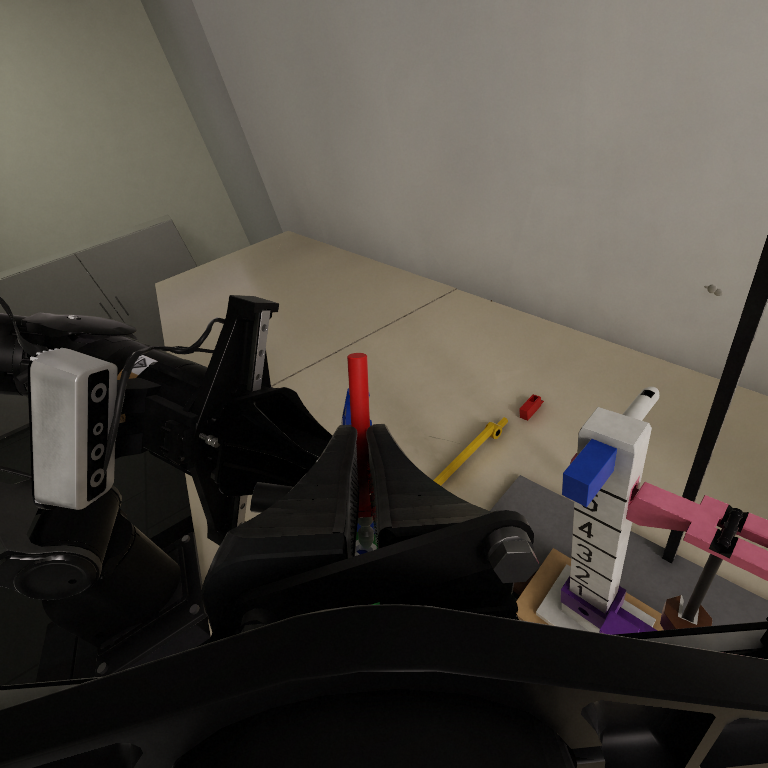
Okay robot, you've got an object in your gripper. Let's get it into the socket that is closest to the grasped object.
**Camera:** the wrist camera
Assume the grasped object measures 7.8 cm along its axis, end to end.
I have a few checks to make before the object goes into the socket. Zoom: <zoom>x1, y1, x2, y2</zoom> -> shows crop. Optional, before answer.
<zoom>320, 470, 420, 570</zoom>
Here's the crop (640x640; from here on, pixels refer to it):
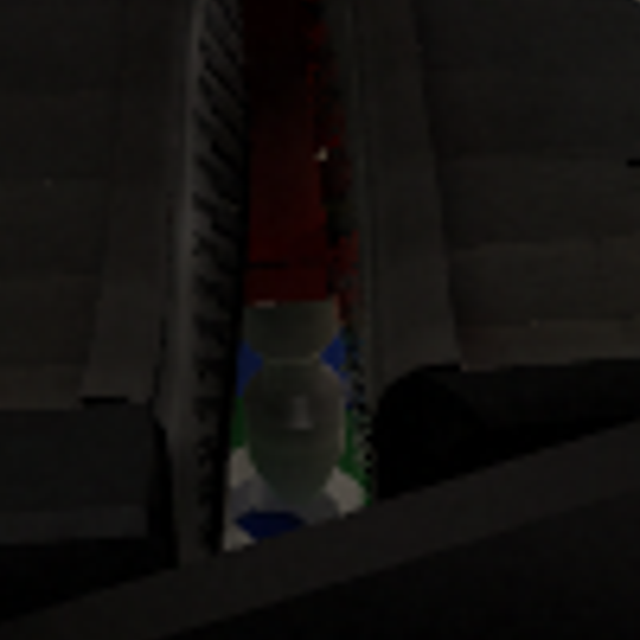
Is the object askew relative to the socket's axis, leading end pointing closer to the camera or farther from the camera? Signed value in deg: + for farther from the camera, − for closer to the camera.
+4
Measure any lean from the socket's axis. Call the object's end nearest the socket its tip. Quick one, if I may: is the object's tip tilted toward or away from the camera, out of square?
Away
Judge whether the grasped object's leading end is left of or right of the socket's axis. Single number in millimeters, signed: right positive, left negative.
+0.4
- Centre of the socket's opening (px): (285, 513)
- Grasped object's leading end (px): (298, 489)
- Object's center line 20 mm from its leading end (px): (285, 221)
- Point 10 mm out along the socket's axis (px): (318, 382)
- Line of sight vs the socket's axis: 48 deg
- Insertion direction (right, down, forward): [-0.22, 0.92, 0.32]
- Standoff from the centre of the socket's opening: 1.9 mm
